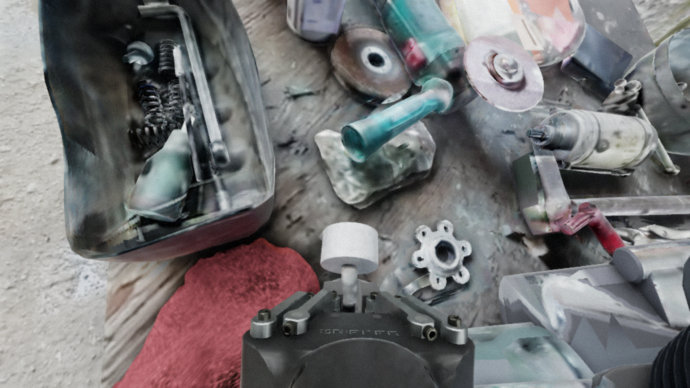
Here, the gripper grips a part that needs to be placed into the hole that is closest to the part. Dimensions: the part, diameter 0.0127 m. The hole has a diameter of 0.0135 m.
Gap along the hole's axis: 1.5 mm
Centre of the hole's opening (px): [349, 266]
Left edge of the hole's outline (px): [340, 266]
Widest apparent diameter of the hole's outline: 16 px
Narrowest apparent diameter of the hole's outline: 5 px
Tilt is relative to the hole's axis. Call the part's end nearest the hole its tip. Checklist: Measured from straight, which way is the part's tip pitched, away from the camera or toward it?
The tip is pitched 17° toward the camera.
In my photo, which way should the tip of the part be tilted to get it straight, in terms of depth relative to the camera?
Away from the camera
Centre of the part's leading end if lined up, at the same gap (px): [349, 268]
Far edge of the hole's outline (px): [349, 268]
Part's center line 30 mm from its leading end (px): [348, 306]
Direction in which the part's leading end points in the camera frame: [0.04, -0.97, 0.26]
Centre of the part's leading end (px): [349, 266]
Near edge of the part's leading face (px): [349, 266]
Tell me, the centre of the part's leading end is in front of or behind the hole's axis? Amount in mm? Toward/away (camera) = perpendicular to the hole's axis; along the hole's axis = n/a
Can't tell exactly from this view: somewhere between 13.0 mm in front and 2.0 mm in front. A closer look or another angle would help.
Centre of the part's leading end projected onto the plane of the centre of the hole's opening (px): [349, 264]
